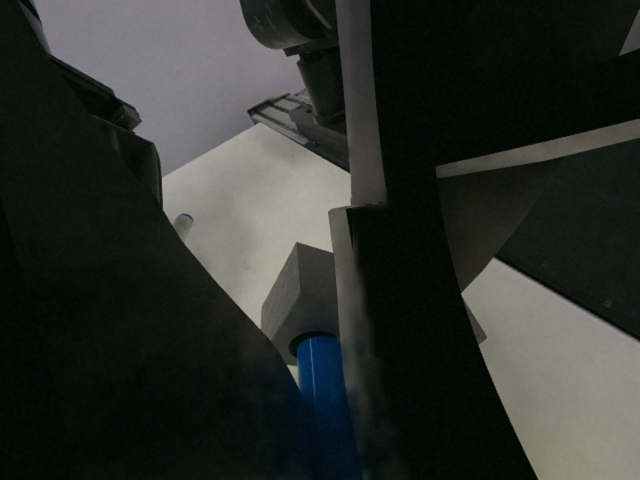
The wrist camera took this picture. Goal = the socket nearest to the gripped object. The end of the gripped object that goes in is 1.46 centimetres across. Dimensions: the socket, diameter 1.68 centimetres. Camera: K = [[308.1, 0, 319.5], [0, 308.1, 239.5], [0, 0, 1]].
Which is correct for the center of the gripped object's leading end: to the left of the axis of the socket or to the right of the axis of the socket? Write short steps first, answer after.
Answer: Leading end at x=319, y=347, socket at x=314, y=346
Gap along the axis ≈ 2.4 mm
Pushed straight in, it lands at x=318, y=340
Its miss has a component of 4.9 px right
Scale that way ≈ 3.09 px/mm
Offset = 4.9 / 3.09 = 1.6 mm
Answer: Right
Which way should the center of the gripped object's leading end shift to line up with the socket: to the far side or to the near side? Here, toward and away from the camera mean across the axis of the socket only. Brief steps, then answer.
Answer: Leading end at x=319, y=347, socket at x=314, y=346
Gap along the axis ≈ 2.4 mm
Pushed straight in, it lands at x=318, y=340
Its miss has a component of 5.0 px to the near side
Scale that way ≈ 1.77 px/mm
Offset = 5.0 / 1.77 = 2.8 mm
Answer: Far side
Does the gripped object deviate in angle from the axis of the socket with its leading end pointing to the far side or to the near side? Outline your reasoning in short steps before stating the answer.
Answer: Leading end at x=319, y=347
30 mm back along its center line: x=329, y=461
If it were straight, that would be at x=332, y=458
The difference has a component of 2.5 px to the far side
At about 1.41 px/mm, that's 2.5 / 1.41 = 1.8 mm
Its rear end leans asin(1.8 / 30) = 3° that way, so its leading end points to the near side
Answer: Near side
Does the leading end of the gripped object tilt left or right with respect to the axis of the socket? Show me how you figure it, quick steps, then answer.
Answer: Leading end at x=319, y=347
30 mm back along its center line: x=329, y=461
If it were straight, that would be at x=332, y=458
The difference has a component of 4.1 px left
At about 4.15 px/mm, that's 4.1 / 4.15 = 1.0 mm
Its rear end leans asin(1.0 / 30) = 2° that way, so its leading end points right
Answer: Right
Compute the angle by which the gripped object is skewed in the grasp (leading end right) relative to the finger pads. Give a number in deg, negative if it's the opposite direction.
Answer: 1
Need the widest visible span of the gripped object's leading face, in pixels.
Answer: 45
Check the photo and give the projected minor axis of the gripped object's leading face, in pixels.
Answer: 23
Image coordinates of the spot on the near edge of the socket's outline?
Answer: x=312, y=331
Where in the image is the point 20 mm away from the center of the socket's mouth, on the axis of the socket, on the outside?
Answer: x=321, y=410
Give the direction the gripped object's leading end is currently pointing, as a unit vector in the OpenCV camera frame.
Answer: [-0.08, -0.66, 0.74]
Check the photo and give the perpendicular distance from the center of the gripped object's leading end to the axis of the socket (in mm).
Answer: 3.2
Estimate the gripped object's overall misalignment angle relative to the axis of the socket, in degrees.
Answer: 4
